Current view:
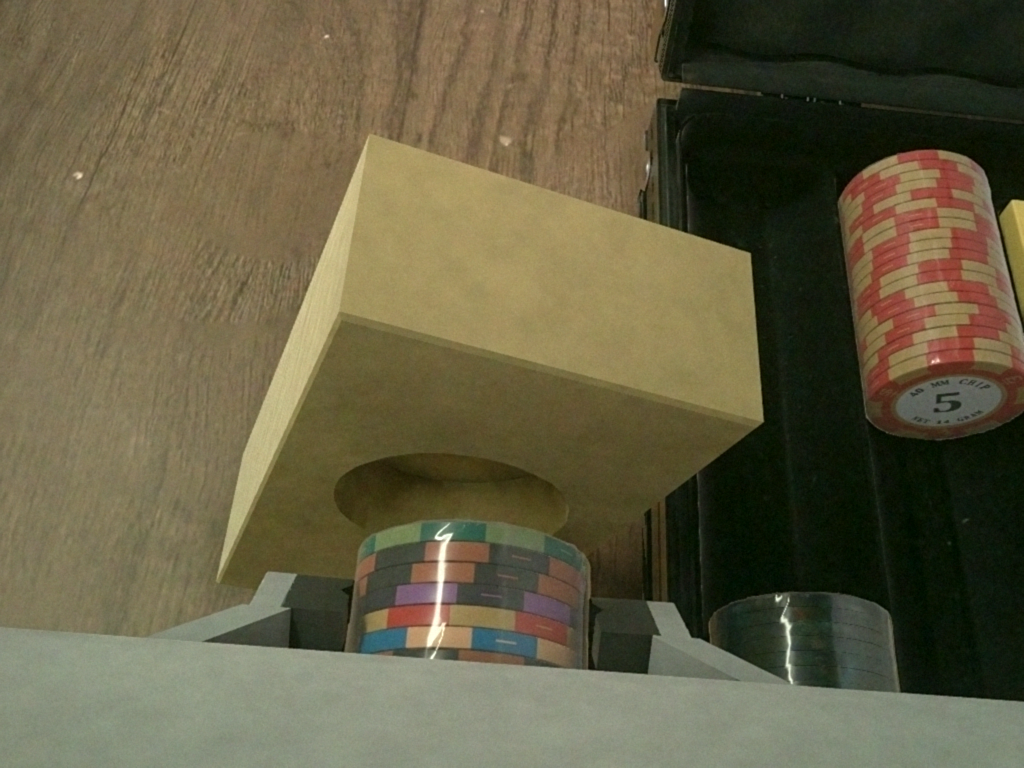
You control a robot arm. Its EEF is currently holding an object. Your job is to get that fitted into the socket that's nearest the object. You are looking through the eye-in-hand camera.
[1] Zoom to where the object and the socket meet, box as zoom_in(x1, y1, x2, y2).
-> zoom_in(230, 228, 770, 768)
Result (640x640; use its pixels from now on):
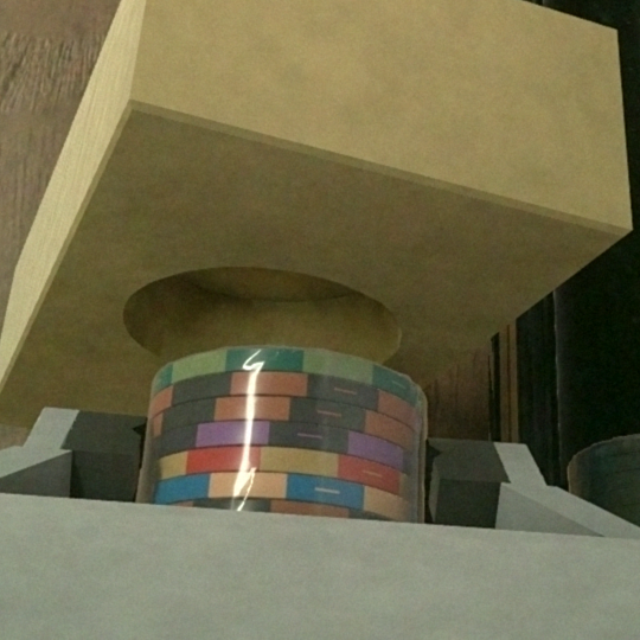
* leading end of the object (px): [290, 391]
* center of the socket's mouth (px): [263, 331]
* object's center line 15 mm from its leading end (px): [282, 491]
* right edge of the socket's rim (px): [402, 342]
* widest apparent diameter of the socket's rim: 279 px
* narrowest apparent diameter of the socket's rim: 115 px
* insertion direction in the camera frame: [0.06, -0.86, 0.51]
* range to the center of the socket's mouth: 18.8 cm
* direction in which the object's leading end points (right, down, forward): [0.06, -0.88, 0.48]
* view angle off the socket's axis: 66.2°
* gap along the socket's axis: 9 mm
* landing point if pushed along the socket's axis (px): [294, 338]
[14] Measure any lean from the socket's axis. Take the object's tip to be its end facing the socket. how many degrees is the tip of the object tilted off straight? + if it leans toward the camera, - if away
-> +2.3°
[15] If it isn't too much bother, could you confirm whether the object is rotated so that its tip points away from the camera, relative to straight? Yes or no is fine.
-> No
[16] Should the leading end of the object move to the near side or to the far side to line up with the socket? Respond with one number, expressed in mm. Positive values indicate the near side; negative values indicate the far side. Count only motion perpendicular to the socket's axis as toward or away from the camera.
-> 2
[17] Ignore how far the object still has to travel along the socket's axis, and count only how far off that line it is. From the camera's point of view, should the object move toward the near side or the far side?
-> Toward the near side.
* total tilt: 2.3°
